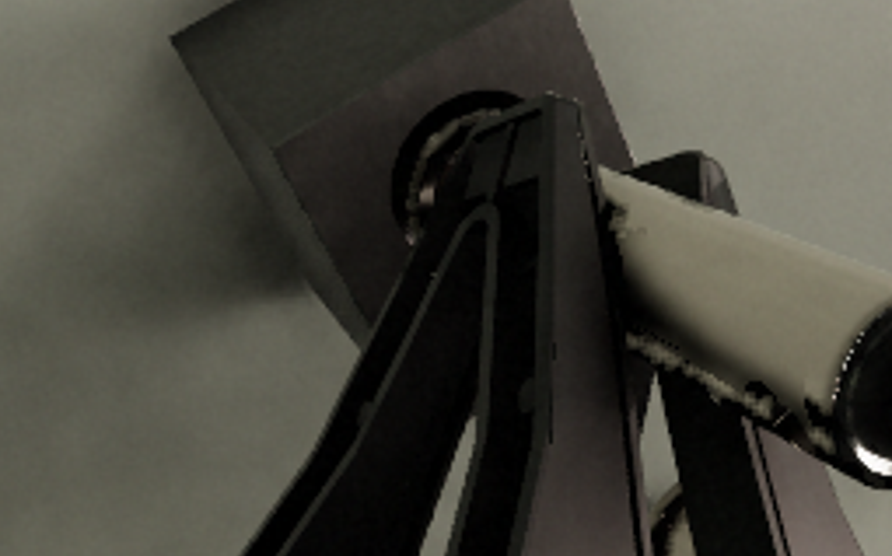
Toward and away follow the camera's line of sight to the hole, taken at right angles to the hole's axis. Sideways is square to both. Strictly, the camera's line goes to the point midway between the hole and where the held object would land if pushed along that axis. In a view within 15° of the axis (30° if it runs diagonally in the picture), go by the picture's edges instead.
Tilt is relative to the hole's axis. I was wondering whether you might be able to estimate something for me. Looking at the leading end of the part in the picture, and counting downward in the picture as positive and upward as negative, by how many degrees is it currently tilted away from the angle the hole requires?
+7.2°
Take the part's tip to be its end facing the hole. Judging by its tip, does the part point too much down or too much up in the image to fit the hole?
down
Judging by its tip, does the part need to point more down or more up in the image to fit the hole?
up
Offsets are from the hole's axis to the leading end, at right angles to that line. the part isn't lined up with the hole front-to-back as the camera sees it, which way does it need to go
back, away from the camera
